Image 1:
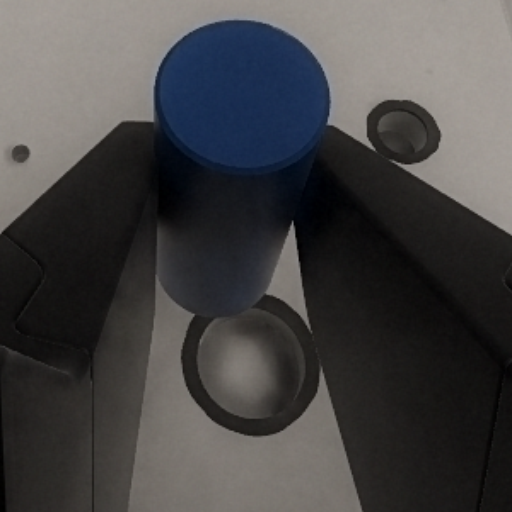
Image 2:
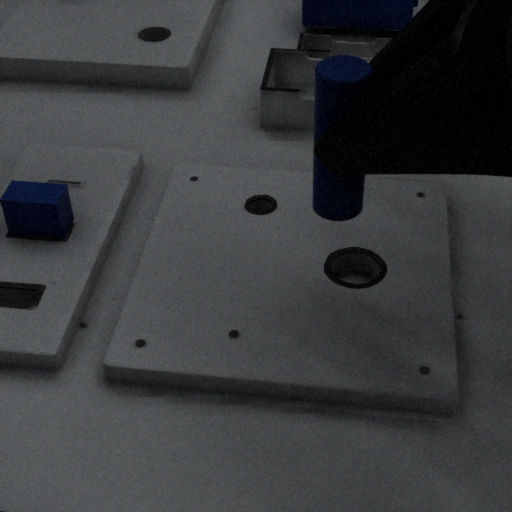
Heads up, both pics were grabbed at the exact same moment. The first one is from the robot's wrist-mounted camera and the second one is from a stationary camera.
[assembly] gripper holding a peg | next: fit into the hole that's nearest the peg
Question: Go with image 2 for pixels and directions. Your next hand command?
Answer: Shift the peg 8 mm right and 7 mm away from the camera. Then guide it straight in.
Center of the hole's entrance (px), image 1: (251, 360)
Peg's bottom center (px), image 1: (213, 258)
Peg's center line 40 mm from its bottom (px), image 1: (233, 134)
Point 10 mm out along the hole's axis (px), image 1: (256, 347)
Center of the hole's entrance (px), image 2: (355, 267)
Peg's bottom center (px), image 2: (337, 206)
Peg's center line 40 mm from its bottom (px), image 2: (342, 97)
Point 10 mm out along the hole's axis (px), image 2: (357, 245)
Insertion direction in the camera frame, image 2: [0.01, 0.75, 0.66]
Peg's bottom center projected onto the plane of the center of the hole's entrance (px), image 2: (332, 278)
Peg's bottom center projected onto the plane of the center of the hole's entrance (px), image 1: (204, 315)
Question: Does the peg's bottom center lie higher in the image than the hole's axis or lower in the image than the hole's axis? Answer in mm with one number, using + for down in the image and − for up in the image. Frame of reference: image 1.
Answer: -7
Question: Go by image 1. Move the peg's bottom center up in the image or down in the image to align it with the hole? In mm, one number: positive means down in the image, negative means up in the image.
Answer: 7
